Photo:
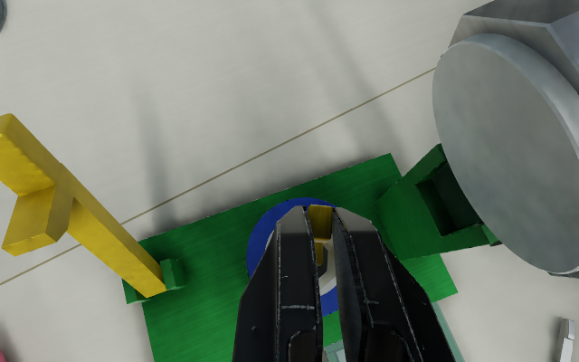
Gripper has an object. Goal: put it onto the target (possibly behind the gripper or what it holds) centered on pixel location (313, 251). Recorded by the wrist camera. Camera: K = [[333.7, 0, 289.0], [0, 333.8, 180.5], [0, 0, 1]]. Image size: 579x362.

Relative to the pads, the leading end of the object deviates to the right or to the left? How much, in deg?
0°
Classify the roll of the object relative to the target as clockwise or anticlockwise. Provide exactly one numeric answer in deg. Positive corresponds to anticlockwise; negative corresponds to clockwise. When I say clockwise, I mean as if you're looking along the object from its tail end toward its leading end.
-6
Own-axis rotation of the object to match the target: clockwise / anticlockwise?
Anticlockwise
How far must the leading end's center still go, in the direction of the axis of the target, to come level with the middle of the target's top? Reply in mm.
Hard to tell when looking along the axis: probably 29 to 44 mm. A look from the side would settle it.
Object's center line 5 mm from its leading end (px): (319, 223)
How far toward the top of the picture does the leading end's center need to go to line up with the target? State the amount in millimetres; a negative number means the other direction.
-5.6
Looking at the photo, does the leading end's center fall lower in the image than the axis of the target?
No
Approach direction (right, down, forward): [0.01, 0.29, 0.96]
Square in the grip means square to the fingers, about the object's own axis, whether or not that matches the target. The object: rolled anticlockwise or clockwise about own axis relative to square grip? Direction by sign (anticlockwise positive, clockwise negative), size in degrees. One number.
-7
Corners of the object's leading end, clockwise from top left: (307, 208), (330, 211), (328, 243), (304, 241)
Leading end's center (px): (317, 226)
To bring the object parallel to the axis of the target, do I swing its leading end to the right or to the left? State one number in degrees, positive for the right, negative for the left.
0
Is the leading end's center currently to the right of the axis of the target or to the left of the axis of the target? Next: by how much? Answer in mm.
Left, 0.5 mm
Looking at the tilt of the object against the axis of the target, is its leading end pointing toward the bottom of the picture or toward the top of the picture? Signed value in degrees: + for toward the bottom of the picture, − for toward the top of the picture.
0
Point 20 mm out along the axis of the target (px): (317, 246)
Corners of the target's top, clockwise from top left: (303, 238), (323, 238), (323, 265), (304, 265)
